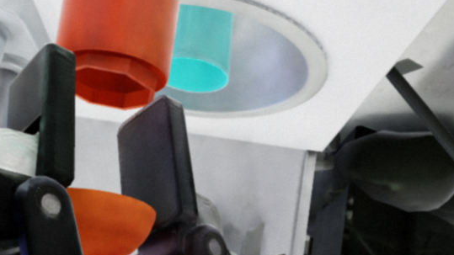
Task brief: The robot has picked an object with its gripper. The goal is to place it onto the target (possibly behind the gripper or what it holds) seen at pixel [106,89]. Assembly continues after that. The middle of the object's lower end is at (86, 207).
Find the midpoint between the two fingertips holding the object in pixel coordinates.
(98, 90)
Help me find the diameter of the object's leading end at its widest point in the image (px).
140 px
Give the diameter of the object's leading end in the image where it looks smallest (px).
39 px
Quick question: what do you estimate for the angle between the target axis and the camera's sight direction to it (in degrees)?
68 deg
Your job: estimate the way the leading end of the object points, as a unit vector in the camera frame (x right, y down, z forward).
[0.11, -0.95, 0.31]
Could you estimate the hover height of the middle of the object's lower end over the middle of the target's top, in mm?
37.3 mm
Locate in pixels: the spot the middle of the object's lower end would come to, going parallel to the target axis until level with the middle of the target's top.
(115, 72)
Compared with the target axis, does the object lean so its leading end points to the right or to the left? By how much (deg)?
left, 5 deg
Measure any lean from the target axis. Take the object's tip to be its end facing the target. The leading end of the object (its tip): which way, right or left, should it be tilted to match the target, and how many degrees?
Right, 5°
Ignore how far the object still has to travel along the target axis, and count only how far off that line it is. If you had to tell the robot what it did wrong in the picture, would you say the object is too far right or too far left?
I'd say it's too far right.
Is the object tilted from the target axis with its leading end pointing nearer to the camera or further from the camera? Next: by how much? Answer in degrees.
further, 6 deg
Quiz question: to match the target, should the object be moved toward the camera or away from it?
Away from it
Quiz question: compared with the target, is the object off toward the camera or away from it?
Toward it
